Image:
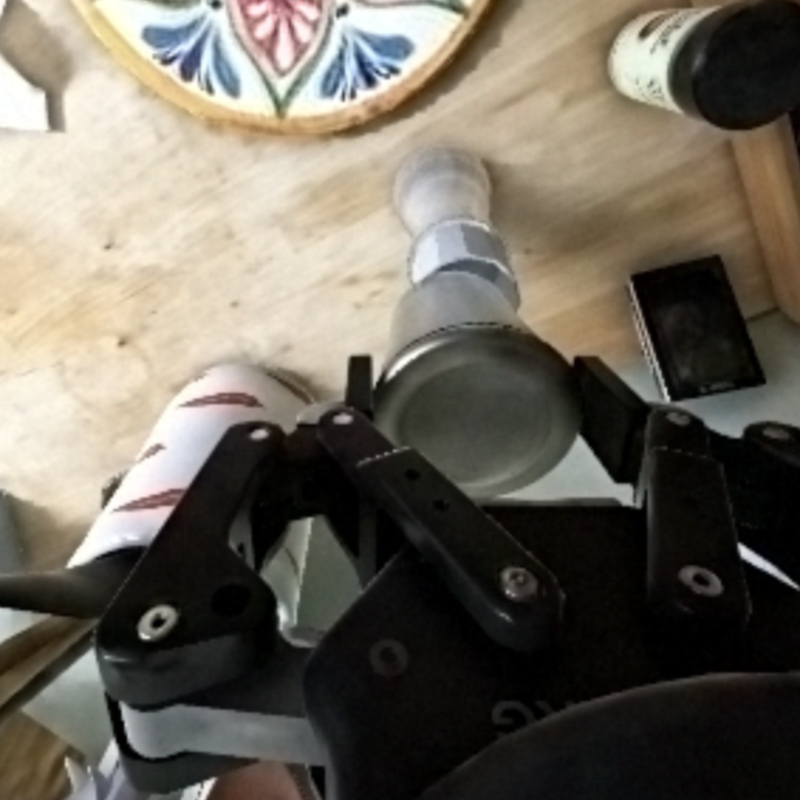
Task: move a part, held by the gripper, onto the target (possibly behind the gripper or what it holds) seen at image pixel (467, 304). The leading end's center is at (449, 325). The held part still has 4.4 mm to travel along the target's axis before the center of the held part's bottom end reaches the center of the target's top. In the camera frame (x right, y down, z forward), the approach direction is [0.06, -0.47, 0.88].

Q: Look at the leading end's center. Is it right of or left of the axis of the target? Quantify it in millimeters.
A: left, 8.5 mm
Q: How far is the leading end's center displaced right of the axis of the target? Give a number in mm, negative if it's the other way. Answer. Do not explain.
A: -8.5
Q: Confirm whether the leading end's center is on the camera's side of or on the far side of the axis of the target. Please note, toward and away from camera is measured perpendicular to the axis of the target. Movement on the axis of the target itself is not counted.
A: far side
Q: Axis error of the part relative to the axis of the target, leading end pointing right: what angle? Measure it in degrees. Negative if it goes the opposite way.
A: -2
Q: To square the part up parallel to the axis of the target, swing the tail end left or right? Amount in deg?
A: left, 2°
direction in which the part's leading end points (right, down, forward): [0.02, -0.48, 0.88]
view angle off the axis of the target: 27°
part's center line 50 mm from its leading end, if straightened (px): (462, 400)
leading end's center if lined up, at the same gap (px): (468, 308)
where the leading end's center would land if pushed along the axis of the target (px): (449, 320)
